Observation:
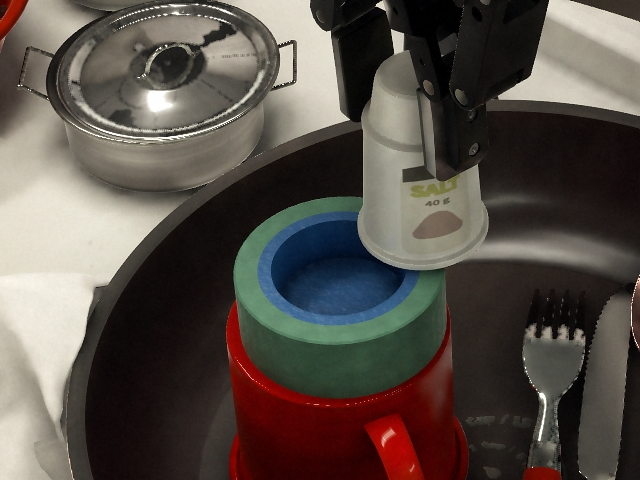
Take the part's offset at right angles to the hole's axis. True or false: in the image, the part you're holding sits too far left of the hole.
False

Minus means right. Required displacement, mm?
31 mm

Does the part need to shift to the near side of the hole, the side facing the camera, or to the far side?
near
